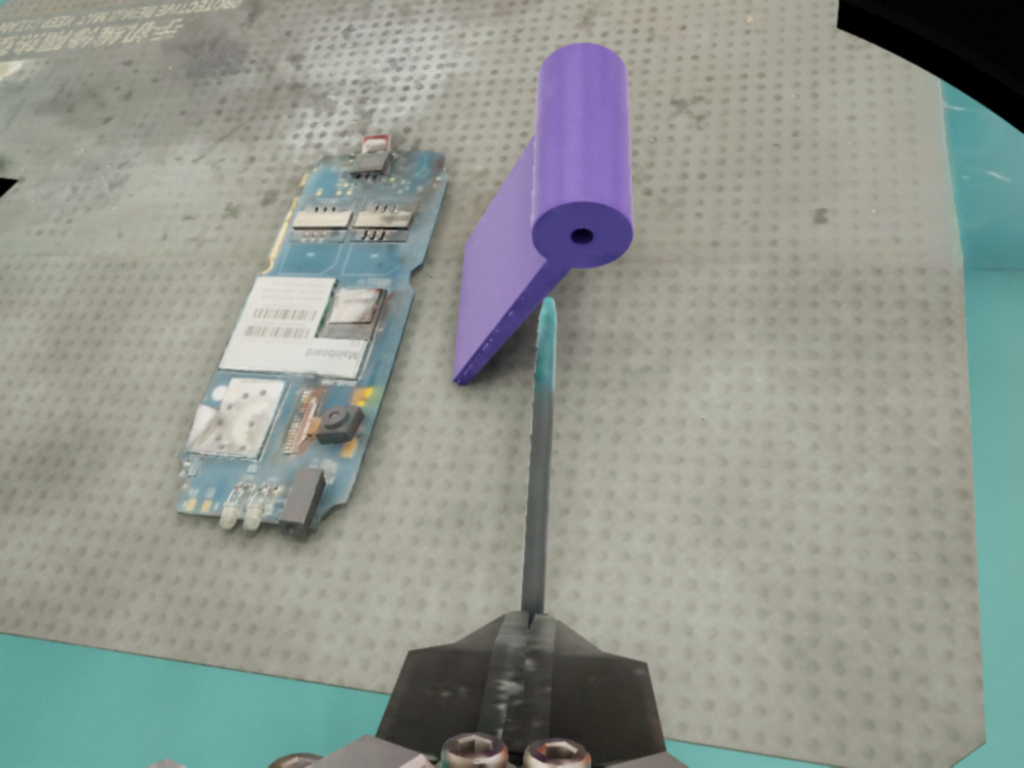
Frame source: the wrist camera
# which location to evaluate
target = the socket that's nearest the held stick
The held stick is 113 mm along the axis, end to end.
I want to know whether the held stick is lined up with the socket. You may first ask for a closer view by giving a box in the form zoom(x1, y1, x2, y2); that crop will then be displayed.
zoom(420, 170, 710, 460)
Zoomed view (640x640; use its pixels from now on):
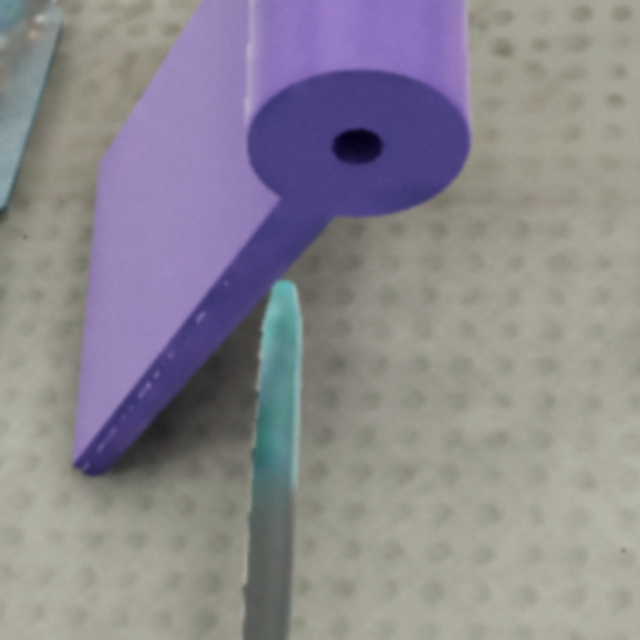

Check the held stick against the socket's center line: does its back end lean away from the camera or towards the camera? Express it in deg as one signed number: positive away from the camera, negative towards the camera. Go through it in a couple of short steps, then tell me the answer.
Leading end at [284, 287]
30 mm back along its center line: [267, 598]
If it were straight, that would be at [275, 596]
The difference has a component of 2.2 px away from the camera
At about 6.13 px/mm, that's 2.2 / 6.13 = 0.4 mm
Its back end leans asin(0.4 / 30) = 1° that way, so its leading end points towards the camera
Answer: 1

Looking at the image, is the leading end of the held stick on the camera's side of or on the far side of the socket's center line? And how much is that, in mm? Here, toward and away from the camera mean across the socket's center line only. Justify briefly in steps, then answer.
Leading end at [284, 287], socket at [357, 146]
Gap along the axis ≈ 11.1 mm
Pushed straight in, it lands at [286, 187]
Its miss has a component of 40.6 px away from the camera
Scale that way ≈ 7.54 px/mm
Offset = 40.6 / 7.54 = 5.4 mm
Answer: 5.4 mm to the far side

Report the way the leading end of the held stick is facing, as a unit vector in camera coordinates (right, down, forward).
[0.06, -0.85, 0.52]
